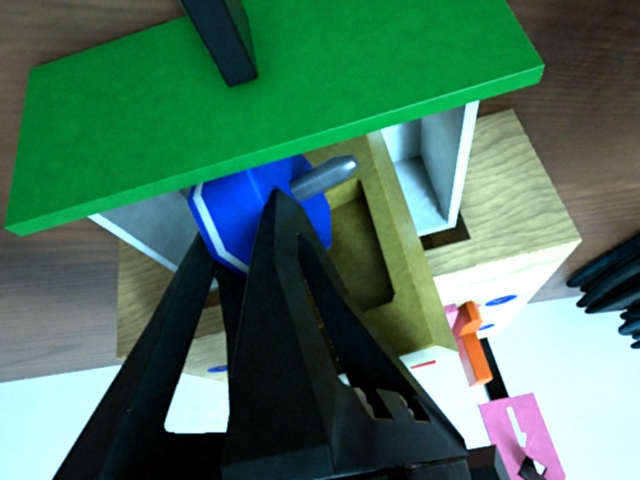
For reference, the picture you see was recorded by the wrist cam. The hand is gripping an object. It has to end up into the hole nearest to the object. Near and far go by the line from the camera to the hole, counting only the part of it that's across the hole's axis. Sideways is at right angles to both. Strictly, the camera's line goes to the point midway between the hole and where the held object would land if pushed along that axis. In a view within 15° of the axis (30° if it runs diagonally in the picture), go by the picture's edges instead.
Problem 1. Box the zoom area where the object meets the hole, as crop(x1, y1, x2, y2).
crop(150, 160, 470, 480)
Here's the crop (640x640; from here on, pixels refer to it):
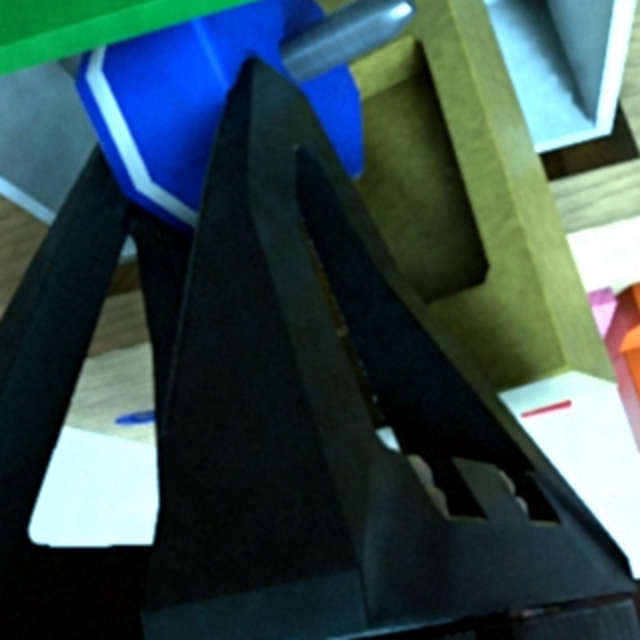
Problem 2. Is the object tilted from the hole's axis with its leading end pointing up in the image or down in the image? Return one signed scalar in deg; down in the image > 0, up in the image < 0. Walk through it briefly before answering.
Leading end at (307, 158)
30 mm back along its center line: (199, 64)
If it were straight, that would be at (203, 101)
The difference has a component of 31.4 px up in the image
At about 6.26 px/mm, that's 31.4 / 6.26 = 5.0 mm
Its back end leans asin(5.0 / 30) = 10° that way, so its leading end points down in the image
So: +10
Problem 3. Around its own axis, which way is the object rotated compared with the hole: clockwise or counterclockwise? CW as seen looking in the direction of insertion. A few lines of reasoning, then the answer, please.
Across its leading end, its midline runs from (252, 182) to (366, 132)
Matched to the hole, that would run from (252, 184) to (365, 129)
So it's rolled about 3° clockwise
So: Clockwise
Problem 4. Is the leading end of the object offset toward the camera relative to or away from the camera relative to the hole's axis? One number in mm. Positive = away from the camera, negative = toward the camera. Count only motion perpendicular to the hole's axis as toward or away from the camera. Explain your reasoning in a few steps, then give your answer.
Leading end at (307, 158), hole at (376, 180)
Gap along the axis ≈ 3.2 mm
Pushed straight in, it lands at (316, 163)
Its miss has a component of 60.6 px away from the camera
Scale that way ≈ 4.42 px/mm
Offset = 60.6 / 4.42 = 13.7 mm
So: +13.7
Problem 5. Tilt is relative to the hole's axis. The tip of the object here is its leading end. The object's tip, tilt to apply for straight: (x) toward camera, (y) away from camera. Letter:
y
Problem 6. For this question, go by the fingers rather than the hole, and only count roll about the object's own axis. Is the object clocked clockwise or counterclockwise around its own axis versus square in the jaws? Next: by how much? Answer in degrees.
Clockwise, 1 deg
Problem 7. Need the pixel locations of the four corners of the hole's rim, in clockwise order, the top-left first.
(282, 100), (419, 30), (494, 280), (330, 340)
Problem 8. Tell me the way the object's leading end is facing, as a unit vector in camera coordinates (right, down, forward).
[0.56, 0.51, 0.66]
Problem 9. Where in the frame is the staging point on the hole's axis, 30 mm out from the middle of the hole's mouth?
(281, 125)
